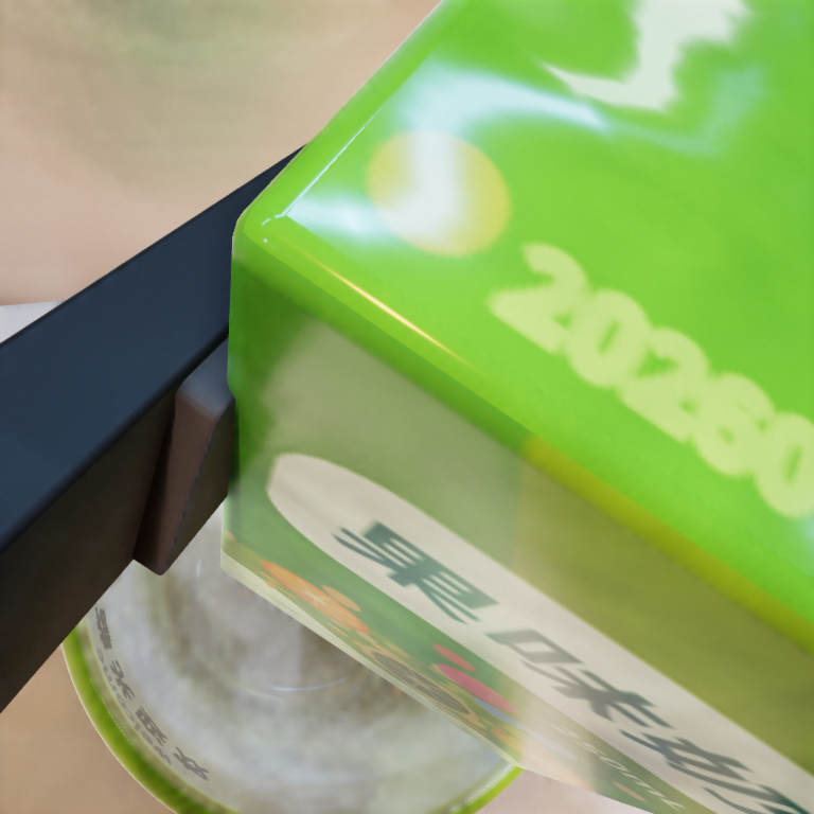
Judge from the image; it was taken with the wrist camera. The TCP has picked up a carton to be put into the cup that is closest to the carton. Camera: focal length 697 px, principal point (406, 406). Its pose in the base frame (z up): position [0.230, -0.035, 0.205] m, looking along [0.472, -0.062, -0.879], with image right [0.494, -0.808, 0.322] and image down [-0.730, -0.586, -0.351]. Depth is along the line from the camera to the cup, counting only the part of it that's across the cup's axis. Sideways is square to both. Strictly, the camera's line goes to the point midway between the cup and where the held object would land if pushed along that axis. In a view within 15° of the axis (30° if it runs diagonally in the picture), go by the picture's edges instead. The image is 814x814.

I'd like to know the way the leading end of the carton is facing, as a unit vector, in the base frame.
[0.06, -0.05, -1.00]

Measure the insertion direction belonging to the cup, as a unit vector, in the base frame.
[0.00, 0.00, -1.00]

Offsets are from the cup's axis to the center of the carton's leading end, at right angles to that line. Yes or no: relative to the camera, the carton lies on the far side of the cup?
Yes

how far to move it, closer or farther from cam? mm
closer, 6.1 mm

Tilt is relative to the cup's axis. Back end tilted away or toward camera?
toward

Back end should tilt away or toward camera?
away

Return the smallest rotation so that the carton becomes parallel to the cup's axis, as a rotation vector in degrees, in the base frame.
[3, 4, 0]
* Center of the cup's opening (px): (359, 540)
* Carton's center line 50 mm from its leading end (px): (532, 520)
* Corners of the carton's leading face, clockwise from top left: (343, 391), (606, 569), (516, 768), (215, 566)
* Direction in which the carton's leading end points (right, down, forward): [-0.25, 0.33, 0.91]
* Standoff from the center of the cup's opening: 8.7 mm
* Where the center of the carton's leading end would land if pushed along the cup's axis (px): (409, 574)
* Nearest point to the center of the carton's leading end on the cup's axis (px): (371, 531)
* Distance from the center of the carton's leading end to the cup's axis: 12.4 mm
